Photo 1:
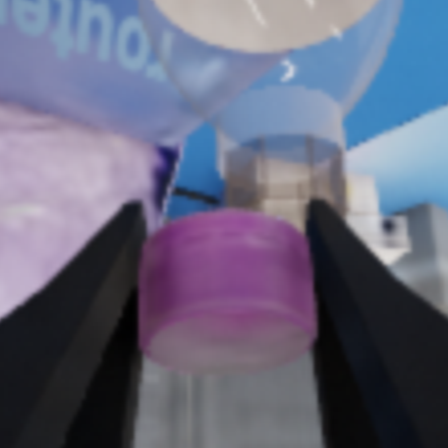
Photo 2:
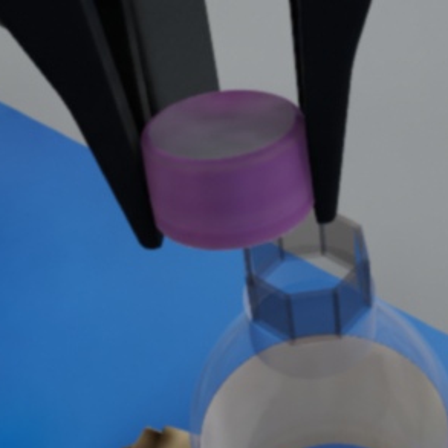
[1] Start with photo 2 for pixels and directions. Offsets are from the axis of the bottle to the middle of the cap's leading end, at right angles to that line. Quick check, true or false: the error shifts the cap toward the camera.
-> False
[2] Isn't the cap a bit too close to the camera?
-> No
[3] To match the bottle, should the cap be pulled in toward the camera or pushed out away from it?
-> Pulled in
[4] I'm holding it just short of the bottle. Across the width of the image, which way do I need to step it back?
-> To the right.
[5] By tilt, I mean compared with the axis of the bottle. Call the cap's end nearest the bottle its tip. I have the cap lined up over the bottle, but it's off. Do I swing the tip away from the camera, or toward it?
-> Away from the camera.
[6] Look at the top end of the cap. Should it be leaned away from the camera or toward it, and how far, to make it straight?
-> Toward the camera, 11 degrees
